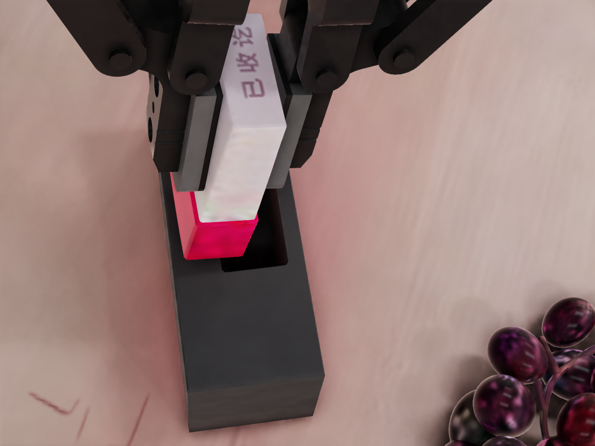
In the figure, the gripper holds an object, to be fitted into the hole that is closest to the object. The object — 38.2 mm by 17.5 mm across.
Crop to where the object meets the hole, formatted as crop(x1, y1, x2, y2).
crop(30, 60, 370, 400)
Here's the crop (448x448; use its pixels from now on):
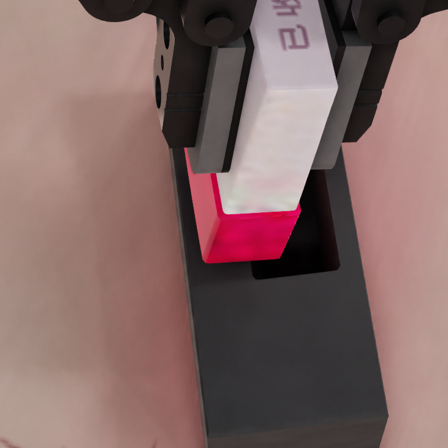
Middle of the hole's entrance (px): (284, 193)
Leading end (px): (228, 184)
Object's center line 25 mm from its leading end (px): (249, 125)
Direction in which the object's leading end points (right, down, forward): [-0.24, 0.46, 0.85]
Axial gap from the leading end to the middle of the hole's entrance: 0.88 cm
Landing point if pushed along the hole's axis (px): (228, 202)
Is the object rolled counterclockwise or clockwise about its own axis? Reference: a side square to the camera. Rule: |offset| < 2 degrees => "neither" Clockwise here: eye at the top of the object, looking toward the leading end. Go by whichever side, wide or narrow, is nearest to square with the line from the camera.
Counterclockwise
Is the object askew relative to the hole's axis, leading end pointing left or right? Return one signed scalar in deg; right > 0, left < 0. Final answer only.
-10
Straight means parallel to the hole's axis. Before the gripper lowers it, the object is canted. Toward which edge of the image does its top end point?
Right
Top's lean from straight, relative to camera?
3° away from the camera.
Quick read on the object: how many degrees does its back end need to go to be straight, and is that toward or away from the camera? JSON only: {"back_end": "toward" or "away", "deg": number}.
{"back_end": "toward", "deg": 3}
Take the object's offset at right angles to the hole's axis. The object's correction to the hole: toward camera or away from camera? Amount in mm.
Away from camera, 2.5 mm.
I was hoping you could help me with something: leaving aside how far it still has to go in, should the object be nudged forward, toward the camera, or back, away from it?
back
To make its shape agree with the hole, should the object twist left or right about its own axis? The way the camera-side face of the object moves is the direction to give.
Left
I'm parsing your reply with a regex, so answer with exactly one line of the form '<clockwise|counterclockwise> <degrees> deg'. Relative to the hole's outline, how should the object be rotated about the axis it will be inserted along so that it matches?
clockwise 2 deg
